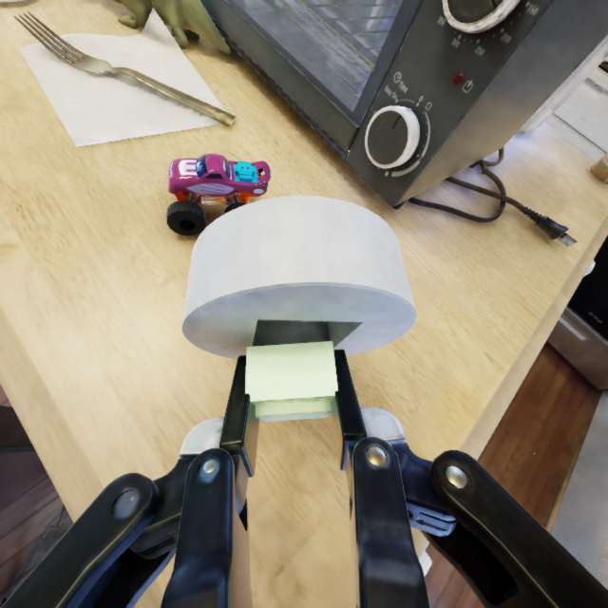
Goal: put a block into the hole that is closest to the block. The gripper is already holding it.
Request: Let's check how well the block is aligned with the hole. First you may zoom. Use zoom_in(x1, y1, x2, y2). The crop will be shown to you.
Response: zoom_in(160, 210, 400, 450)
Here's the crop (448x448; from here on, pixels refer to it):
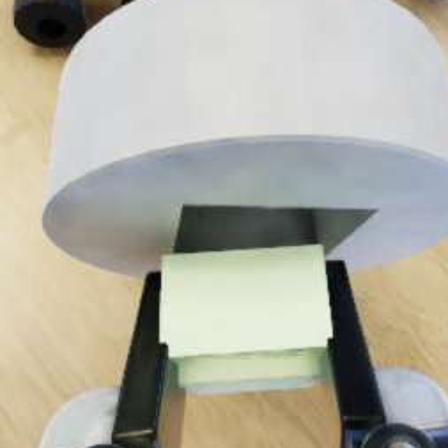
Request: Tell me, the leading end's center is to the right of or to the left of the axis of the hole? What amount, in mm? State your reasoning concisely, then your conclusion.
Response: Leading end at [247, 271], hole at [263, 238]
Gap along the axis ≈ 4.8 mm
Pushed straight in, it lands at [246, 250]
Its miss has a component of 17.9 px to the left
Scale that way ≈ 4.52 px/mm
Offset = 17.9 / 4.52 = 4.0 mm
=> left, 4.0 mm
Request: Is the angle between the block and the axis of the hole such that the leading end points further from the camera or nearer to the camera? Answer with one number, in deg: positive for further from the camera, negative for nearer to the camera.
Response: 2
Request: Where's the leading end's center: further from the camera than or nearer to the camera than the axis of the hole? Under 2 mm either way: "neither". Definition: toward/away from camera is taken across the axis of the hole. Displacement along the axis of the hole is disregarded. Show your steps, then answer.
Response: Leading end at [247, 271], hole at [263, 238]
Gap along the axis ≈ 4.8 mm
Pushed straight in, it lands at [246, 250]
Its miss has a component of 11.5 px further from the camera
Scale that way ≈ 1.34 px/mm
Offset = 11.5 / 1.34 = 8.6 mm
=> further
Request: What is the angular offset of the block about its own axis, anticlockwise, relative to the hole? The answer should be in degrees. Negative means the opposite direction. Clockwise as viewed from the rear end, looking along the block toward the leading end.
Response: 14
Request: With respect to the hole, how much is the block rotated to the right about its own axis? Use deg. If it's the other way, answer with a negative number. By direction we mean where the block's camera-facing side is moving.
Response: -14
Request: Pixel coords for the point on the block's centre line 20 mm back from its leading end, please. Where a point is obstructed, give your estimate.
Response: [251, 366]
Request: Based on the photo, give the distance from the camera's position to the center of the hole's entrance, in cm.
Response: 10.8 cm
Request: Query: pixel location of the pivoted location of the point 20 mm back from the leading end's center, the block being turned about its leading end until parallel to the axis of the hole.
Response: [251, 366]
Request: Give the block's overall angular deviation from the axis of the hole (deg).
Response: 2°
